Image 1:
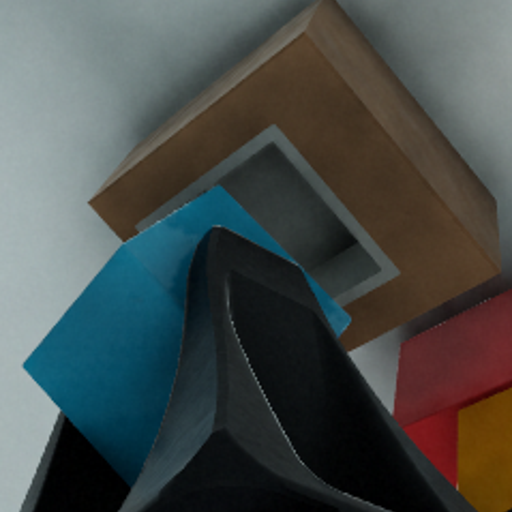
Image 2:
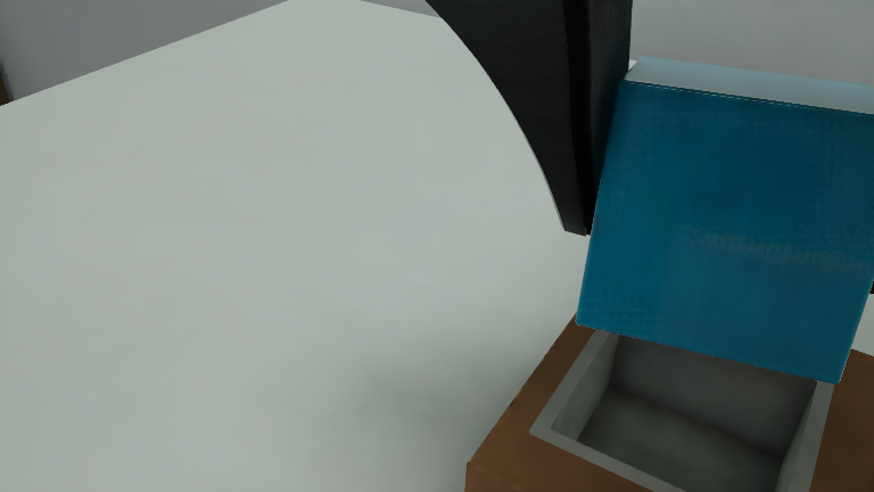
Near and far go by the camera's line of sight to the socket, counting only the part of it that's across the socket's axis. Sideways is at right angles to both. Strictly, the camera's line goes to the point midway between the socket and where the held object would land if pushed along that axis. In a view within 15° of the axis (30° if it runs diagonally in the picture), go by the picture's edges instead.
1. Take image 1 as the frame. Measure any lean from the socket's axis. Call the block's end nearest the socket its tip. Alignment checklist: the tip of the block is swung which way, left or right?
right

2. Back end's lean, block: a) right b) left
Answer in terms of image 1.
b

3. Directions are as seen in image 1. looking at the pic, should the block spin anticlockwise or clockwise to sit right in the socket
clockwise

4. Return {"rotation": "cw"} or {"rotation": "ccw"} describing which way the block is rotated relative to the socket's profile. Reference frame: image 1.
{"rotation": "ccw"}

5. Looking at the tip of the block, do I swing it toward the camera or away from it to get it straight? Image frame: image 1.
Toward

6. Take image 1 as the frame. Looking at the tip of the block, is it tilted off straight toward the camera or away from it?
Away

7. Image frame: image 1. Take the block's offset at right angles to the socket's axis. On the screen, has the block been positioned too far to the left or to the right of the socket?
It has been positioned too far to the left.

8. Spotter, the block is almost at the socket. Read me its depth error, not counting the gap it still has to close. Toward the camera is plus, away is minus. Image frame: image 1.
-2 mm
